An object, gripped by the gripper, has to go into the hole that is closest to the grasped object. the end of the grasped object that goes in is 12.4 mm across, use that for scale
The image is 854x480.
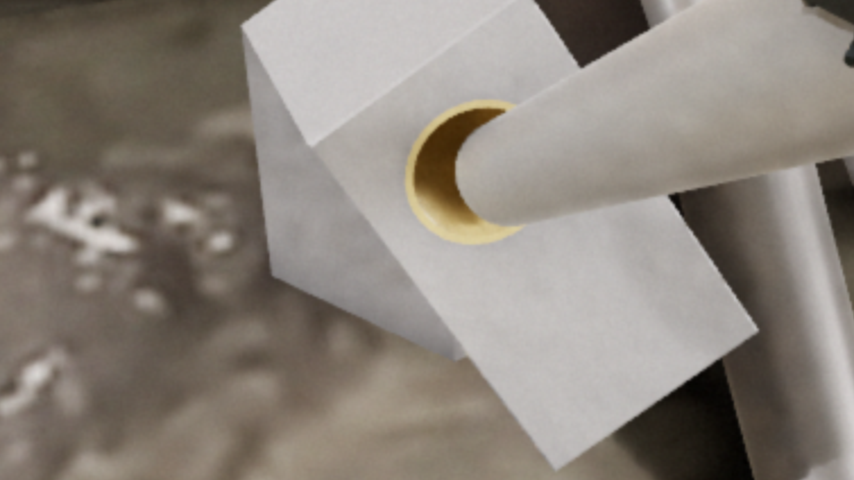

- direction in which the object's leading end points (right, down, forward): [-0.16, 0.17, 0.97]
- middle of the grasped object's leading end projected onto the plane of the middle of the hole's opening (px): (476, 141)
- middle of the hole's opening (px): (480, 172)
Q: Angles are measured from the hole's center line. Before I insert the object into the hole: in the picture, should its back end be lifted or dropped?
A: Dropped
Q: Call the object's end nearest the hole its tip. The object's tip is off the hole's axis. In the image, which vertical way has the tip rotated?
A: Down
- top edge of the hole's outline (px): (484, 107)
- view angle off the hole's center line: 27 degrees
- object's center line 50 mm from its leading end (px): (726, 89)
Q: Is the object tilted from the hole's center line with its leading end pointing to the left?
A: yes
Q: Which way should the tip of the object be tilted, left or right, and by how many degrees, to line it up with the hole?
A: Right, 3 degrees
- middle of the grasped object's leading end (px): (503, 174)
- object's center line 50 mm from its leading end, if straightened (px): (698, 417)
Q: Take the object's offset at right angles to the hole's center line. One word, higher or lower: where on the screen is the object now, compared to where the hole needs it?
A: higher
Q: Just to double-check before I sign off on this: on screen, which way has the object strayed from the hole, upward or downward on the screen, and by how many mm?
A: Upward, 3 mm
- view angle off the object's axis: 20 degrees
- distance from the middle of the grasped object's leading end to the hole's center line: 4 mm
